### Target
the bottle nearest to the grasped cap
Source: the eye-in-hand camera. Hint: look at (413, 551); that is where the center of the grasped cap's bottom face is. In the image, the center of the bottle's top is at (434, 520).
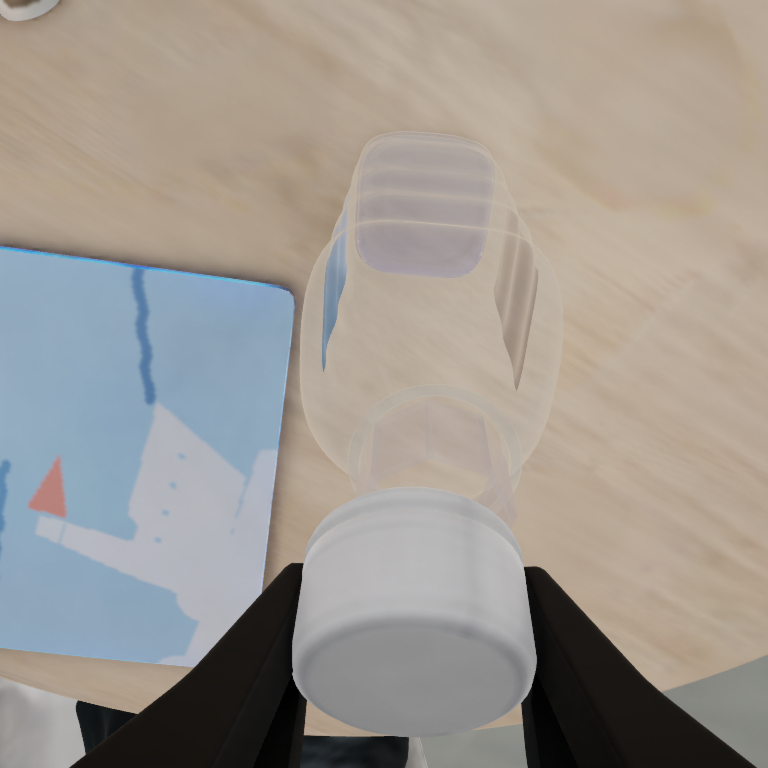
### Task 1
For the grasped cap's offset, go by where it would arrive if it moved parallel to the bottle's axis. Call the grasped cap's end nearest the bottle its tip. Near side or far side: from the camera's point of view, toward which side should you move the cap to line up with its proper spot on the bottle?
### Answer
Far side
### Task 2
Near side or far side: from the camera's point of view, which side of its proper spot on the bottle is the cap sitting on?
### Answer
Near side
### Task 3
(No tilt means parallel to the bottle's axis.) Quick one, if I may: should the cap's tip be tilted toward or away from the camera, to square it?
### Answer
Away
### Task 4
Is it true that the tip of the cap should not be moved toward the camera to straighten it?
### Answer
Yes
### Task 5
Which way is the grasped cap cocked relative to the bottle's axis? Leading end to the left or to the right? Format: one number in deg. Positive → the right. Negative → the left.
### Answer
1
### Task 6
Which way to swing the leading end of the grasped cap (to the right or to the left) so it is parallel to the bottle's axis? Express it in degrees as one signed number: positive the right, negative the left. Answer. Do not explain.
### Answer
-1
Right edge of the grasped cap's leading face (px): (516, 551)
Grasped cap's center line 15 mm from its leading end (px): (412, 639)
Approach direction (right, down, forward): [0.03, -0.47, 0.88]
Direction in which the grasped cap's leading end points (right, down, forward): [0.04, -0.63, 0.78]
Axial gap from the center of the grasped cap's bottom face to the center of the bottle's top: 9 mm
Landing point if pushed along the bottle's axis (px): (413, 512)
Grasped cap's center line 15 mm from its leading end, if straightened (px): (413, 626)
